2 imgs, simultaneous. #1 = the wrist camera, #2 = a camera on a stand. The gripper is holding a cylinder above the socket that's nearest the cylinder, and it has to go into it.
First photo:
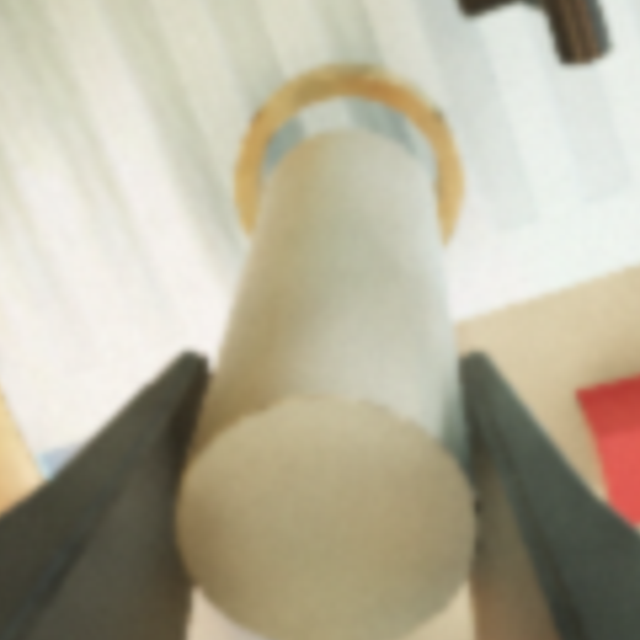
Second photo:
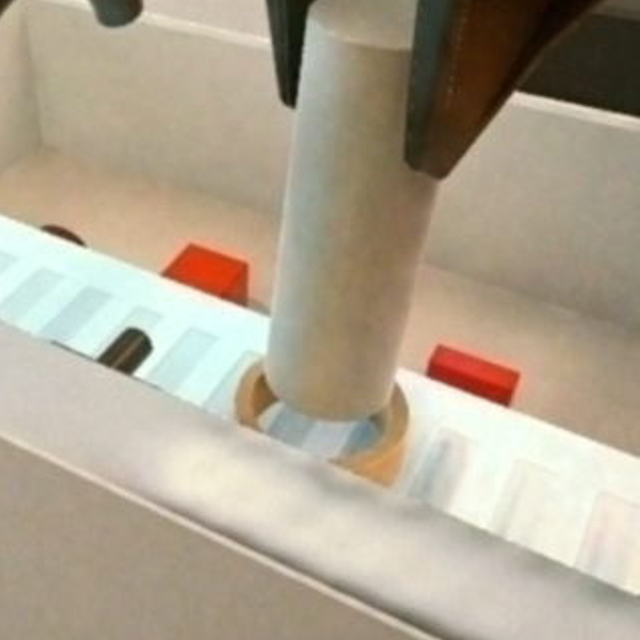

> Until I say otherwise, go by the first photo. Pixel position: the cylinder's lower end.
[348, 210]
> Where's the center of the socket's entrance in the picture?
[348, 189]
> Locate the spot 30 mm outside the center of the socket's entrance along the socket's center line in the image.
[346, 241]
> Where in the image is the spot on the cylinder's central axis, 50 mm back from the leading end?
[339, 346]
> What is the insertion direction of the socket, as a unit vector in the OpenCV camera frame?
[0.04, -0.28, 0.96]
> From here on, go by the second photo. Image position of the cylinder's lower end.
[327, 377]
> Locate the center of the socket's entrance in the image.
[320, 402]
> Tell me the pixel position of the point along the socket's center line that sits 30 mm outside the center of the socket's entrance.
[329, 307]
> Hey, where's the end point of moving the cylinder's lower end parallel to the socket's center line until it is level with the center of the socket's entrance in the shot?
[325, 399]
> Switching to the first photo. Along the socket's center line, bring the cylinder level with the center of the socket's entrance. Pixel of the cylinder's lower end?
[349, 199]
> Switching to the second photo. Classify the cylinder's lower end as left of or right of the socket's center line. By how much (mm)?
Right, 1 mm
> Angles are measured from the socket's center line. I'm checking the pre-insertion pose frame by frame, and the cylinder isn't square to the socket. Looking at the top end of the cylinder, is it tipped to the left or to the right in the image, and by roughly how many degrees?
To the right, about 3°
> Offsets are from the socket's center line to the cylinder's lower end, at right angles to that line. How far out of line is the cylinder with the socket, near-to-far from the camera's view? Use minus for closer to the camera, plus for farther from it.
+1 mm
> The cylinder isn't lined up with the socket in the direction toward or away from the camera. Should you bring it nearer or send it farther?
Nearer
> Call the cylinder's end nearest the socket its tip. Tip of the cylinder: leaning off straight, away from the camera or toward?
Toward
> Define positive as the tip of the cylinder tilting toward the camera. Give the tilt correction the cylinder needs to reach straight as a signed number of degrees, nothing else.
-3
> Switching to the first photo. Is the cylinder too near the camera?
No
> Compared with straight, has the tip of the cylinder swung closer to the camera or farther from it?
closer
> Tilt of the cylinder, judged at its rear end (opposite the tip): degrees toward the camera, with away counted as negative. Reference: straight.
-4°
